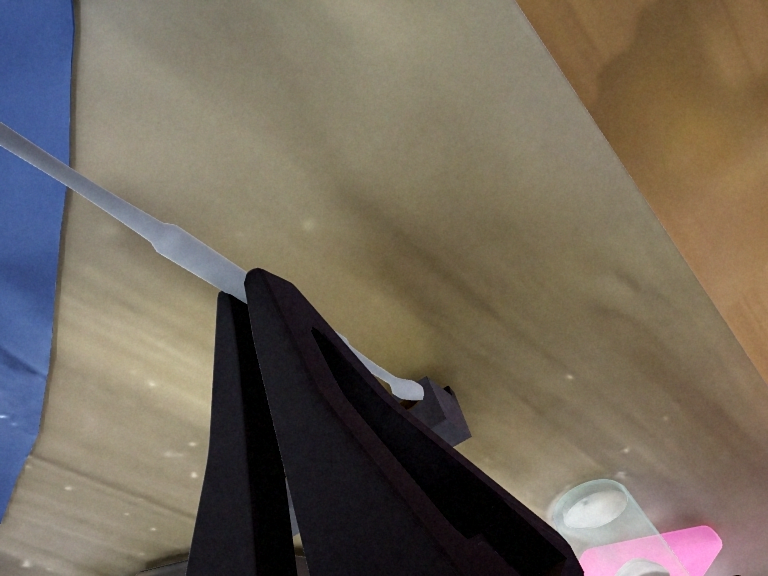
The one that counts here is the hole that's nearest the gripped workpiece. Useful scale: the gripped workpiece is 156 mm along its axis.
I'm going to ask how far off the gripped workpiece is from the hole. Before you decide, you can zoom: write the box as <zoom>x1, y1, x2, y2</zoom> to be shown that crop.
<zoom>360, 330, 490, 460</zoom>
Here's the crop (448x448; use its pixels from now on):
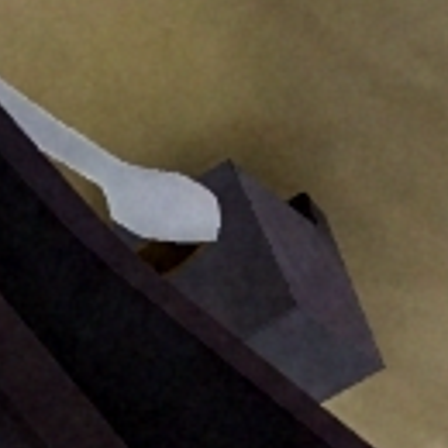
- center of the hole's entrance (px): [162, 255]
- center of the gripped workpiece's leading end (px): [214, 238]
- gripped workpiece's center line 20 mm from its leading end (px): [117, 176]
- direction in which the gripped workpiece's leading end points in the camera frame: [0.45, 0.41, 0.80]
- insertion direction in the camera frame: [0.45, 0.42, 0.79]
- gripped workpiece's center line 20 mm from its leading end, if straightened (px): [117, 172]
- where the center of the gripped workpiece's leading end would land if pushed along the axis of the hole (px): [247, 261]

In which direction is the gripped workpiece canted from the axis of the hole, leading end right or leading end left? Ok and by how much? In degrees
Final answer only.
0.2 degrees right

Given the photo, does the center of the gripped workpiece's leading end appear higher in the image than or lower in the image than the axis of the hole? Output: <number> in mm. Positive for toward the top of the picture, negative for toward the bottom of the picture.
-1.8

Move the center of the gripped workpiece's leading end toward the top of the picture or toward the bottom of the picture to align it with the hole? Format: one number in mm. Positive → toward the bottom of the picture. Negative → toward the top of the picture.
-1.8
